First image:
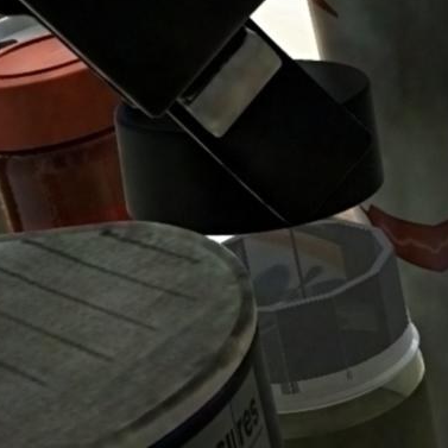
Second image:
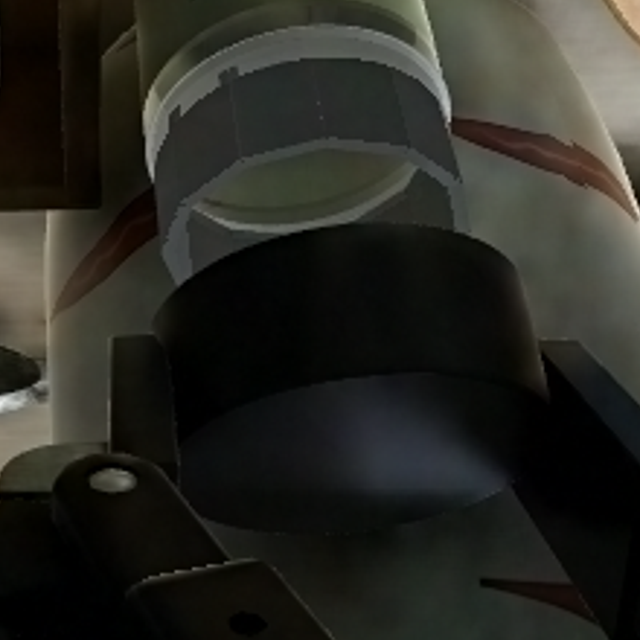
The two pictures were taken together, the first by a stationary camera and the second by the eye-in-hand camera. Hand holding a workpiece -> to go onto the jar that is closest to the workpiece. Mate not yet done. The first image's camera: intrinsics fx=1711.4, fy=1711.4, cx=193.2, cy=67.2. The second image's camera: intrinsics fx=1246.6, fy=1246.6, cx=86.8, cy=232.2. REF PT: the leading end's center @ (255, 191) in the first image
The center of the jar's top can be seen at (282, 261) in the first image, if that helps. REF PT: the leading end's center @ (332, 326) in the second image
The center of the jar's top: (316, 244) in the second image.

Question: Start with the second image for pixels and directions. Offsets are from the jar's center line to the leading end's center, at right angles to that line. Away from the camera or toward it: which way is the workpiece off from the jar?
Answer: toward
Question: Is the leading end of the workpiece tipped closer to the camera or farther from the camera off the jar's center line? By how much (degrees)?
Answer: 4 degrees closer
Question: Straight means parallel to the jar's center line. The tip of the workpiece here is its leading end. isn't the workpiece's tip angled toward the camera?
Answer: yes
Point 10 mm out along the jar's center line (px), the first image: (272, 215)
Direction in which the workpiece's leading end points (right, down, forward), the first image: [0.15, 0.96, 0.24]
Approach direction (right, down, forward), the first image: [0.21, 0.94, 0.27]
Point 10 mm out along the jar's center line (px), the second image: (326, 300)
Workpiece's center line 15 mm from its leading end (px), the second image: (349, 429)
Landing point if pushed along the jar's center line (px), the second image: (315, 233)
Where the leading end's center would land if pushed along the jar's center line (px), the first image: (271, 266)
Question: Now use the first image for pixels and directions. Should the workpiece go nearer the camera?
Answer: No
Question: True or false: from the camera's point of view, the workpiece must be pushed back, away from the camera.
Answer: True
